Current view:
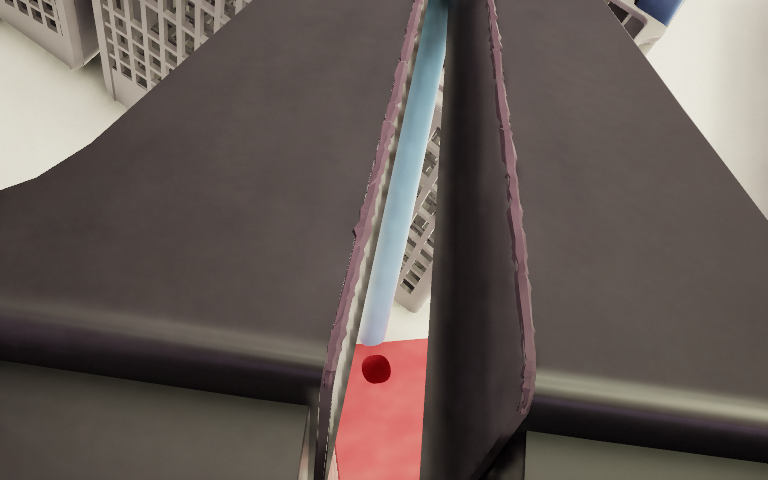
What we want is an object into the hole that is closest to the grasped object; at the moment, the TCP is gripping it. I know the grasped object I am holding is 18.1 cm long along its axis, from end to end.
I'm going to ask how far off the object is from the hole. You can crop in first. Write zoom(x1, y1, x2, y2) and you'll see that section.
zoom(300, 290, 410, 400)
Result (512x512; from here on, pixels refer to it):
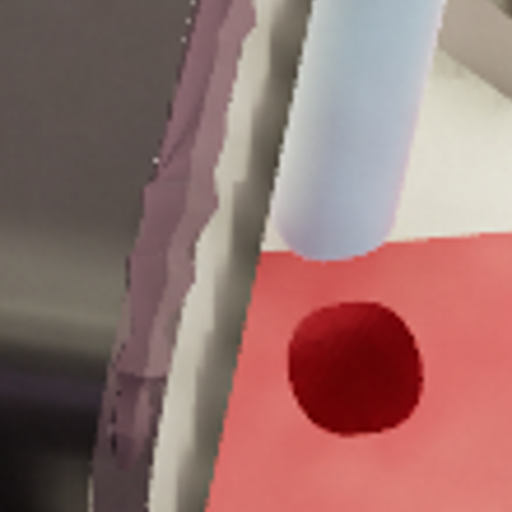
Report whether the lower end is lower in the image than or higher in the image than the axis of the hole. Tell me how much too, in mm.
higher, 7.0 mm
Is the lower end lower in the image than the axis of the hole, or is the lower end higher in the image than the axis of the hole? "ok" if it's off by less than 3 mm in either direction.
higher
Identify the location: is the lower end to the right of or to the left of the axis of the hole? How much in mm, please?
left, 3.4 mm
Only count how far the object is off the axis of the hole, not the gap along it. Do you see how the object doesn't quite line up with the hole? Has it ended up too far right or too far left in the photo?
It's ended up too far left.
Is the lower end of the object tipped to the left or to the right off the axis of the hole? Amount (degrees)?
right, 7 degrees
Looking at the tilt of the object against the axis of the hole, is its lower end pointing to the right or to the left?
right
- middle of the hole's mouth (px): [355, 368]
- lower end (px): [332, 208]
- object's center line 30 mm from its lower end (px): [366, 31]
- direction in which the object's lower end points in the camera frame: [-0.07, 0.42, 0.91]
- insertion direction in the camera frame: [-0.20, 0.41, 0.89]
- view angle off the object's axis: 18 degrees
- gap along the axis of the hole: 9.7 mm
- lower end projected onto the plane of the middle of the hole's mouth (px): [302, 256]
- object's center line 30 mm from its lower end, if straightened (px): [439, 31]
